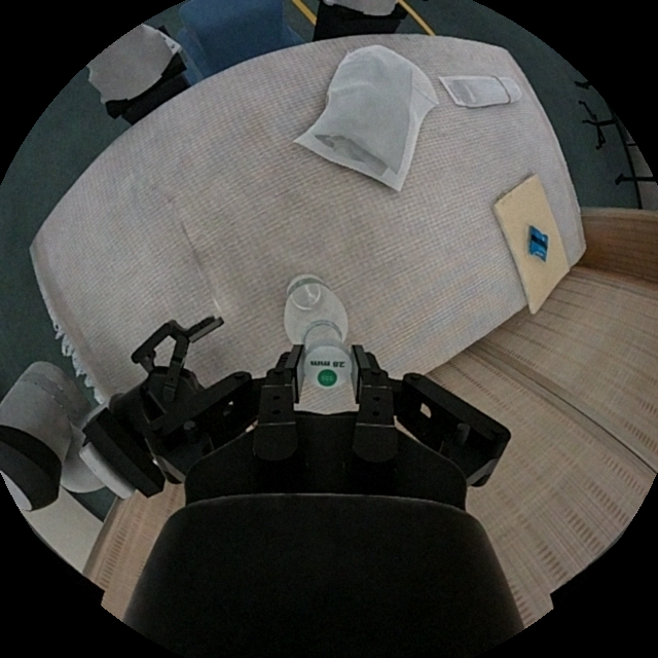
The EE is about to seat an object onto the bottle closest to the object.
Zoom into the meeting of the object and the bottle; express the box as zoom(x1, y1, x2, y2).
zoom(270, 300, 380, 410)
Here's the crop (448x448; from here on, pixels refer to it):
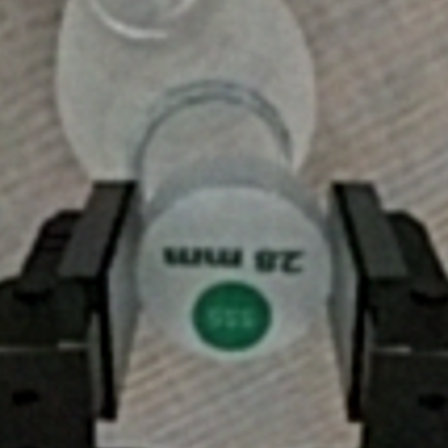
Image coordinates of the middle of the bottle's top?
(220,193)
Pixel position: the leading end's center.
(233,241)
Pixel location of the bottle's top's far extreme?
(243,256)
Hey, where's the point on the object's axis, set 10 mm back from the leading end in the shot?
(233,266)
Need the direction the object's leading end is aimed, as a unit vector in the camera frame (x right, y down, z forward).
[0.00, -0.28, 0.96]
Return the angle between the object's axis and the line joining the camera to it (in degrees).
23°
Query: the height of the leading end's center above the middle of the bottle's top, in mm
15.8 mm
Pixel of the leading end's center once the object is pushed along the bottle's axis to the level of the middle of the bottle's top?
(220,205)
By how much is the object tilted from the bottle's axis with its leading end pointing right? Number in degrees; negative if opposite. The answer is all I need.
8
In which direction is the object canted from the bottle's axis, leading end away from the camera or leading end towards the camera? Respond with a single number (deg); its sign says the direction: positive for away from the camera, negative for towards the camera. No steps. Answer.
3
